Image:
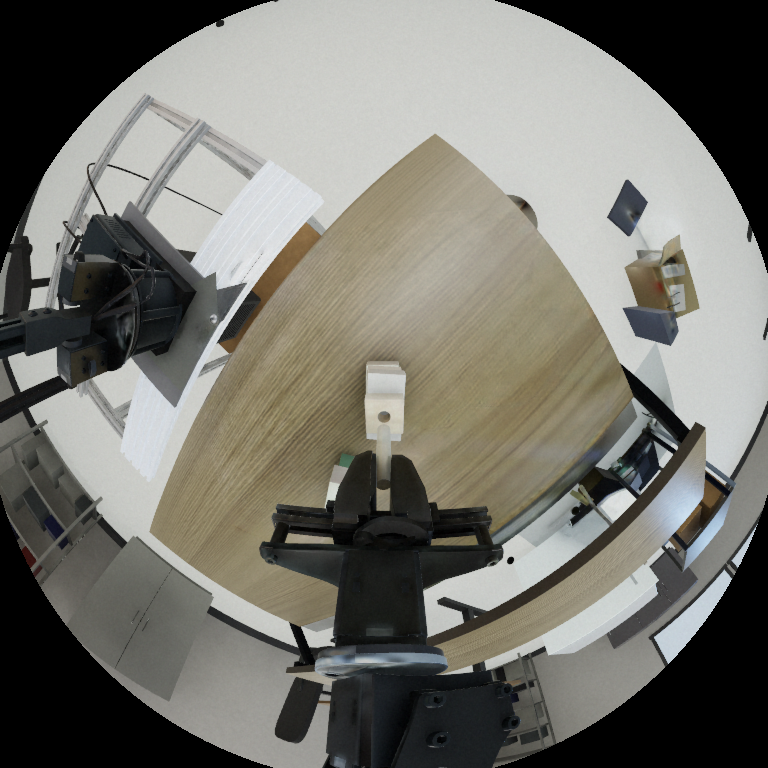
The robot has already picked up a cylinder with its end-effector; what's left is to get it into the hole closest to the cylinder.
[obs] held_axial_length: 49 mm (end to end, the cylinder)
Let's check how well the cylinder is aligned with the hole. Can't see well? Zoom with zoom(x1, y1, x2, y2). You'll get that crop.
zoom(330, 370, 430, 470)
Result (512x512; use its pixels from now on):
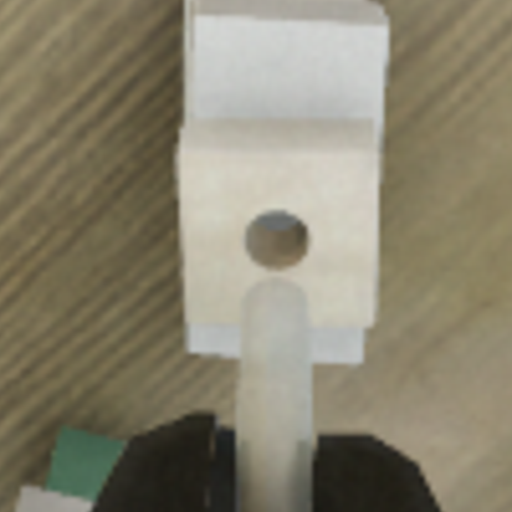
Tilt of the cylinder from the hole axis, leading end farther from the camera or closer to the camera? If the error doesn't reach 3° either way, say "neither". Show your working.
Leading end at (275, 305)
30 mm back along its center line: (274, 463)
If it were straight, that would be at (273, 428)
The difference has a component of 37.6 px farther from the camera
At about 7.49 px/mm, that's 37.6 / 7.49 = 5.0 mm
Its rear end leans asin(5.0 / 30) = 10° that way, so its leading end points closer to the camera
Answer: Closer
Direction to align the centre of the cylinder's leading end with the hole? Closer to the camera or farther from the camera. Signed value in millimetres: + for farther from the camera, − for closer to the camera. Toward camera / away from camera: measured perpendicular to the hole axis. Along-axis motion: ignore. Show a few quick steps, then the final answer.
Leading end at (275, 305), hole at (277, 241)
Gap along the axis ≈ 30.7 mm
Pushed straight in, it lands at (276, 211)
Its miss has a component of 29.9 px closer to the camera
Scale that way ≈ 6.09 px/mm
Offset = 29.9 / 6.09 = 4.9 mm
Answer: 4.9
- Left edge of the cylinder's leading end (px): (241, 304)
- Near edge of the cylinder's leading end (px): (275, 277)
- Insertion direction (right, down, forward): [0.01, -0.30, 0.95]
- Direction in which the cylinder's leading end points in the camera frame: [0.00, -0.46, 0.89]
